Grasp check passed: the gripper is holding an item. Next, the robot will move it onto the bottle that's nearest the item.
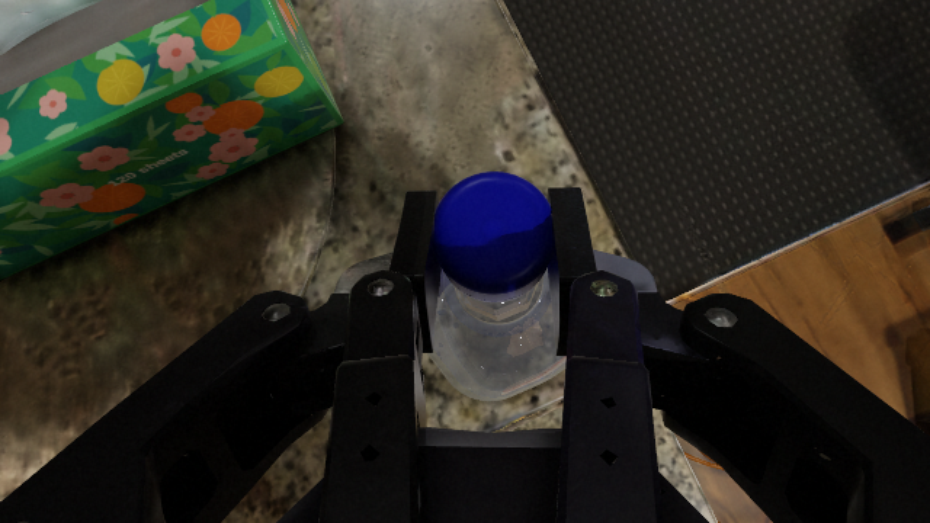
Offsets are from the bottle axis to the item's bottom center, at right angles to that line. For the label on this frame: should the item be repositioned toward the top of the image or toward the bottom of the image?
Bottom
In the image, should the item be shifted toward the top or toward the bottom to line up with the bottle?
Toward the bottom
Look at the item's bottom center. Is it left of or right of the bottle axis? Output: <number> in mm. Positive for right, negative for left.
-0.4
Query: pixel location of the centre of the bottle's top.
(496, 270)
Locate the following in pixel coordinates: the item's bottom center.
(494, 246)
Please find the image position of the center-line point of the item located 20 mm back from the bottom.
(493, 229)
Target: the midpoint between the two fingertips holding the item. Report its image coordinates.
(494, 219)
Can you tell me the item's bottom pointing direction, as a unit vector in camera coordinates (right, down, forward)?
[0.06, 0.18, 0.98]
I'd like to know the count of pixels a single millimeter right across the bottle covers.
3.8
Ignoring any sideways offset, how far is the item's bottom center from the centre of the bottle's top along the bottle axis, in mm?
Unclear from nearly end-on: about 0 to 8 mm. A look from the side would help.
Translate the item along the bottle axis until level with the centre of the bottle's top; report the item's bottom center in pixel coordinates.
(494, 248)
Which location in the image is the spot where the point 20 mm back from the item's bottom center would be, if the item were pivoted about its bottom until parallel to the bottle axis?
(491, 228)
